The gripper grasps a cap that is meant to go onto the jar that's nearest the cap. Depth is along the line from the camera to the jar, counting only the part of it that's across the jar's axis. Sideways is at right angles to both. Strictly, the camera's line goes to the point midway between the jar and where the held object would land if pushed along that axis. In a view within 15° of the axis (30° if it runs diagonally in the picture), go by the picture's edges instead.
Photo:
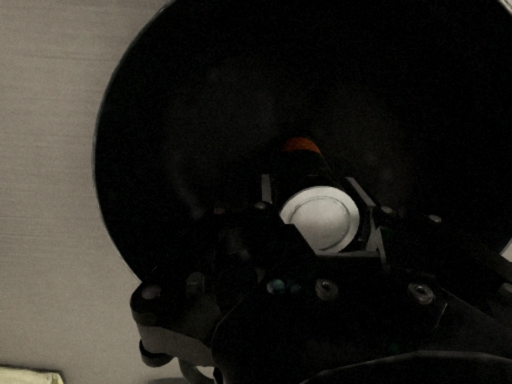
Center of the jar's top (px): (310, 201)
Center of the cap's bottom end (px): (311, 210)
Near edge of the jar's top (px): (302, 176)
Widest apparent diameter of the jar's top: 60 px
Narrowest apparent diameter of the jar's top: 50 px
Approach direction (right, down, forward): [0.02, -0.47, 0.88]
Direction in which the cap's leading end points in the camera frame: [-0.02, -0.40, 0.91]
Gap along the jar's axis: 20.7 mm
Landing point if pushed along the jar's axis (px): (306, 192)
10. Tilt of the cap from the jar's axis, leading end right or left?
Left
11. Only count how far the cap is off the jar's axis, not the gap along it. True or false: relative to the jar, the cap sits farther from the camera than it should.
False
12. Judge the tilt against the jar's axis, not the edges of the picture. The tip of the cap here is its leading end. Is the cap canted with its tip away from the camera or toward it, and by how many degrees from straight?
Tip away from the camera, 2.9°
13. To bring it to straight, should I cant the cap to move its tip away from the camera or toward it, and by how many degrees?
Tip toward the camera, 2.9°
